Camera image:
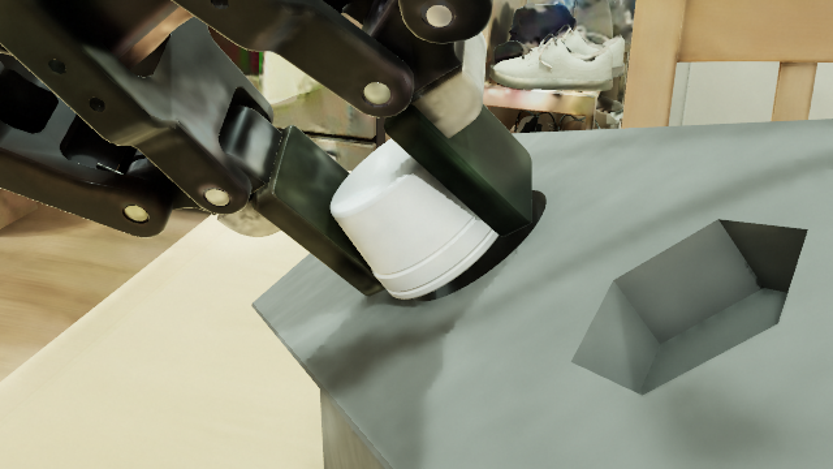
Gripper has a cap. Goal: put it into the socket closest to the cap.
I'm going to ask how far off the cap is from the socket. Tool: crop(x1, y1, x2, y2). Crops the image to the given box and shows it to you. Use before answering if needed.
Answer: crop(340, 110, 610, 380)
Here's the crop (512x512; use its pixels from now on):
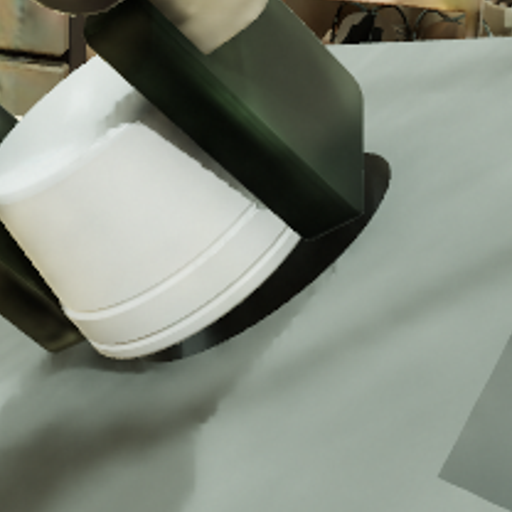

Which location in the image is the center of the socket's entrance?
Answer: x=257, y=254

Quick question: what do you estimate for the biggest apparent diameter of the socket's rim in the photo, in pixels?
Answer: 317 px

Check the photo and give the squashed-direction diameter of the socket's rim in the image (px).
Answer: 102 px

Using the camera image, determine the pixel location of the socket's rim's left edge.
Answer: x=133, y=351

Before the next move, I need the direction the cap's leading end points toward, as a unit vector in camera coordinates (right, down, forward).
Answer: [0.60, 0.72, 0.35]

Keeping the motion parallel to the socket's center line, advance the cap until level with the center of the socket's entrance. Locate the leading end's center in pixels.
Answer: x=223, y=278

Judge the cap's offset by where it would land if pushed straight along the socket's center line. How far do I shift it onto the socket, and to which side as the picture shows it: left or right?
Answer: 4.9 mm to the right

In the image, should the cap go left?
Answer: No

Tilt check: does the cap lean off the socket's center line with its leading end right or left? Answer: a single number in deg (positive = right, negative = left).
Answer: +1

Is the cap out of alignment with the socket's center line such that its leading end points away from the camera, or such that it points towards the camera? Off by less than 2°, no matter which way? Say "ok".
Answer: away
